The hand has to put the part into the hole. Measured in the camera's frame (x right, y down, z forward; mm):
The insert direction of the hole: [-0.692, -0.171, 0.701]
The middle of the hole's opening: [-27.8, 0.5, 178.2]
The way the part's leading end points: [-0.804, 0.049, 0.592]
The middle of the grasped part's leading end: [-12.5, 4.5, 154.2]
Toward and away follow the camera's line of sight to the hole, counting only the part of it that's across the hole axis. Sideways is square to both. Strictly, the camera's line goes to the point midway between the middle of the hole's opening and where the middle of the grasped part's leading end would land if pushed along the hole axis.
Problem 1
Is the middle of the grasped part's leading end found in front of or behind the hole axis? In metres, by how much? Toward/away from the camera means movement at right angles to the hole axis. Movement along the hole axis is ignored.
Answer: in front, 0.0060 m
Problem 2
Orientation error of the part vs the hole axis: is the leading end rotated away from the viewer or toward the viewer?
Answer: toward
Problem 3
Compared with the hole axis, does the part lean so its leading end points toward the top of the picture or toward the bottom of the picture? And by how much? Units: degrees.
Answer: down, 14 degrees
